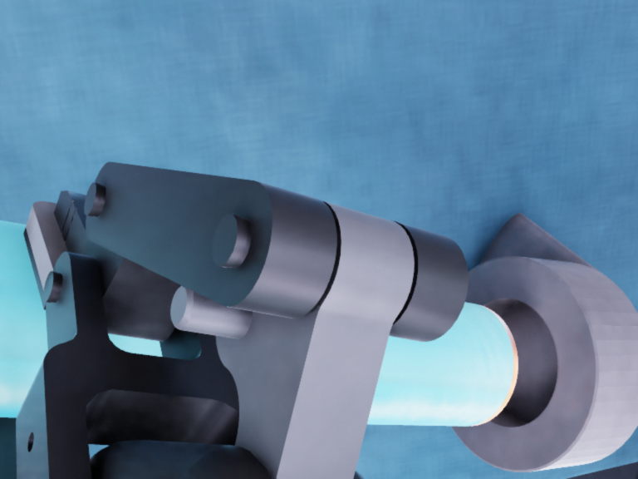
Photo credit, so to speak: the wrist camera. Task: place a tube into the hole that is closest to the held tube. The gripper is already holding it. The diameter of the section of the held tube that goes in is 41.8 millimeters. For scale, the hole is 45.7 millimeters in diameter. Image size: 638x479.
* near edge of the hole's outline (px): [557, 361]
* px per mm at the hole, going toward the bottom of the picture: 2.8
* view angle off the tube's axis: 40°
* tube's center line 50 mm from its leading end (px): [362, 353]
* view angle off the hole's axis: 41°

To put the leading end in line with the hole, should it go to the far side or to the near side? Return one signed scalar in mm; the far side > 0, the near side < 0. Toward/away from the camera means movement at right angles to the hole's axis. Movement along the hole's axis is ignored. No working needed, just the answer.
-0.2
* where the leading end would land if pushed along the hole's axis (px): [504, 363]

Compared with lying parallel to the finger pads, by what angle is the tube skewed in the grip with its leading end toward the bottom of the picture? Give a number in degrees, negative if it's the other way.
0
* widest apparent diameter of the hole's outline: 129 px
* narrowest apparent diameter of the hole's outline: 98 px
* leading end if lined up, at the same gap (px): [469, 362]
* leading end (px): [468, 364]

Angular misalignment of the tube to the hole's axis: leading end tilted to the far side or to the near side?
far side

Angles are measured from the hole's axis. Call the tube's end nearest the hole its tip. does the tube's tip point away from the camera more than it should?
yes

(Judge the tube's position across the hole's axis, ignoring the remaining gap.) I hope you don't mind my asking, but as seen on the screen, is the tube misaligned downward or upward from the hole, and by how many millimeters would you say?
Downward, 0.6 mm

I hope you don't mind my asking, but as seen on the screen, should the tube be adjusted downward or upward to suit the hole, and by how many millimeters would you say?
Upward, 0.6 mm
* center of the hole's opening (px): [505, 361]
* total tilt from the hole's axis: 6°
